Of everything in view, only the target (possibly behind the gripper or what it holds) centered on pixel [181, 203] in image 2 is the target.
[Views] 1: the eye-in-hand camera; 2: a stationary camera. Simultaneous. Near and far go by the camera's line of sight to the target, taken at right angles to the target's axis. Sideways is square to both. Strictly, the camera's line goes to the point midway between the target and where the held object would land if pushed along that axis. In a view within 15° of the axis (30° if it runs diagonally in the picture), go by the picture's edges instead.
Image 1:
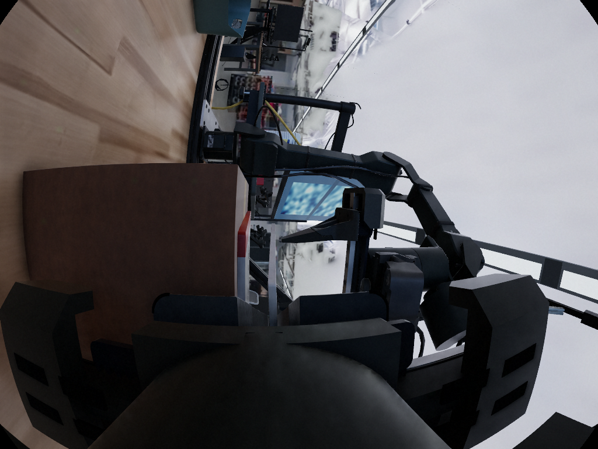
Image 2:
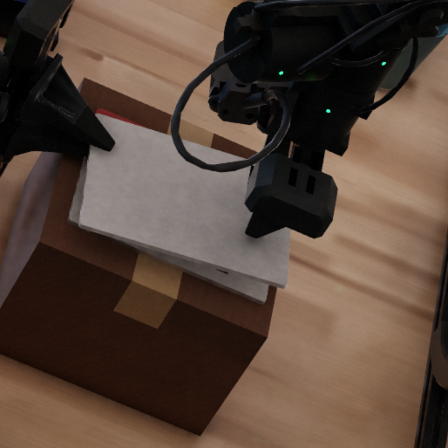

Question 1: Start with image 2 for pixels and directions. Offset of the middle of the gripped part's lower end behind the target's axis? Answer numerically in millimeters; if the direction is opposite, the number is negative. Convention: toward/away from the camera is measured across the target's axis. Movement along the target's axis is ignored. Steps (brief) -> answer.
Image 2: leading end at (188, 201), target at (181, 203)
Image 1: leading end at (272, 311), target at (248, 292)
Let g be the gap along the axis, d the offset away from image 2's camera, and s the offset to the right in image 2
s ≈ 4.0 mm
In image 2 it looks 3.8 mm out along the axis: 0.74 g + 0.67 d = 3.8
In image 1 it looks 16.2 mm across the axis (down is positive): -0.99 d - 0.16 s = 16.2
Solving: g = 20.5 mm, d = -17.0 mm
So: -17.0
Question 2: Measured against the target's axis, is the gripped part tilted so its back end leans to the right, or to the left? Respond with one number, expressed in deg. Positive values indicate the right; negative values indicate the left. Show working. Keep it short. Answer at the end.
Leading end at (188, 201)
10 mm back along its center line: (192, 192)
If it were straight, that would be at (193, 193)
The difference has a component of 1.3 px to the left
At about 1.35 px/mm, that's 1.3 / 1.35 = 1.0 mm
Its back end leans asin(1.0 / 10) = 6° that way, so its leading end points to the right
So: -6
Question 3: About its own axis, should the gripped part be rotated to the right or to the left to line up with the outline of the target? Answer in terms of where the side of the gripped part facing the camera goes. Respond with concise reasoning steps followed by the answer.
Across its leading end, its midline runs from (86, 170) to (289, 232)
Matched to the target, that would run from (87, 165) to (288, 237)
So it's rolled about 4° to the right
So: left
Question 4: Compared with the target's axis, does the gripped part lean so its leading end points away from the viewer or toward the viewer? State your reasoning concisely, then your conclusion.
Leading end at (188, 201)
10 mm back along its center line: (192, 192)
If it were straight, that would be at (193, 193)
The difference has a component of 0.3 px away from the viewer
At about 0.91 px/mm, that's 0.3 / 0.91 = 0.3 mm
Its back end leans asin(0.3 / 10) = 2° that way, so its leading end points toward the viewer
So: toward
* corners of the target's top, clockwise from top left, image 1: (250, 210), (250, 420), (249, 315), (246, 231)
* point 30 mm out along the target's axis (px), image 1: (283, 293)
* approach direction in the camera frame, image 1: [-0.98, -0.04, -0.18]
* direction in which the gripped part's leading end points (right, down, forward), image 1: [-1.00, 0.01, -0.10]
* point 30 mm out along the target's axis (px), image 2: (196, 178)
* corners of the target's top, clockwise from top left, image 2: (98, 106), (288, 187), (265, 303), (67, 219)
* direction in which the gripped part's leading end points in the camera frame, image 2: [-0.34, 0.69, 0.63]
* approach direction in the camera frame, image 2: [-0.41, 0.63, 0.66]
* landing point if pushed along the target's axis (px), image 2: (177, 219)
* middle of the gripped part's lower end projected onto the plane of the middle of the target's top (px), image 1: (248, 311)
